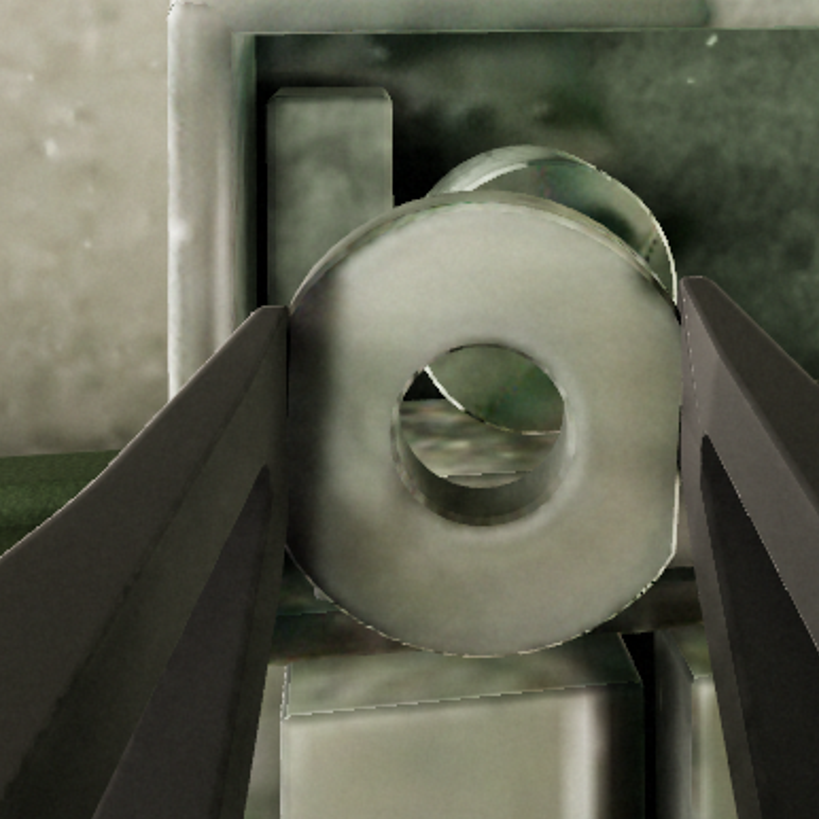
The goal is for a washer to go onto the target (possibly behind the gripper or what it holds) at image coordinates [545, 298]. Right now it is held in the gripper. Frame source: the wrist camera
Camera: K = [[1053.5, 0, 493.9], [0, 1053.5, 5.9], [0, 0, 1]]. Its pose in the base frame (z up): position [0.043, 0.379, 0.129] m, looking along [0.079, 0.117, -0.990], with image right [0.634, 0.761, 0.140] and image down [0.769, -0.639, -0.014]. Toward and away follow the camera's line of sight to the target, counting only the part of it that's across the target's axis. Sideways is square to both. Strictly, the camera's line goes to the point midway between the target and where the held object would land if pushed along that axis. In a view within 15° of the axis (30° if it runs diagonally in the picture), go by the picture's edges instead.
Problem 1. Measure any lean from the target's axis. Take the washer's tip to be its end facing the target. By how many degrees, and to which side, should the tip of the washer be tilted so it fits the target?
8° to the left

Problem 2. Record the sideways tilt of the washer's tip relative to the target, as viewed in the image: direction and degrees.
Right, 8°

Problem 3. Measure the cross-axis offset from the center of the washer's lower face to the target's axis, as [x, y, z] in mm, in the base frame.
[9.6, 11.3, 0.0]

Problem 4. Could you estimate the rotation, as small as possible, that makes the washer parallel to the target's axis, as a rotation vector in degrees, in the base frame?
[-8, 2, 0]

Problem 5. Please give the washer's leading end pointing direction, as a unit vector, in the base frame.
[0.04, 0.14, -0.99]

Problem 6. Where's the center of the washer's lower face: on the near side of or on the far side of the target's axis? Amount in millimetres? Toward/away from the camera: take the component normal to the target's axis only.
7.2 mm to the near side

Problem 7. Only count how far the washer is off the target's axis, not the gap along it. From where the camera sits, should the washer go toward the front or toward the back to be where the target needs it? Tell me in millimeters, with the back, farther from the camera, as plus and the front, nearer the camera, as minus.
+7.2 mm

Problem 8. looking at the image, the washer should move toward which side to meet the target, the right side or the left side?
the right side

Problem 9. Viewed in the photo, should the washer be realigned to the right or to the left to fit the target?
Right

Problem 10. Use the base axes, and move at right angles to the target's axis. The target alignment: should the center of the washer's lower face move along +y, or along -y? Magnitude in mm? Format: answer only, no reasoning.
11.3 mm +y
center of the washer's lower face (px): [481, 404]
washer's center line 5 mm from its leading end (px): [481, 425]
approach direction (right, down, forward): [-0.14, 0.01, 0.99]
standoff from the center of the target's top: 41.7 mm
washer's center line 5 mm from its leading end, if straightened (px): [488, 422]
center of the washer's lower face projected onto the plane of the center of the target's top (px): [444, 301]
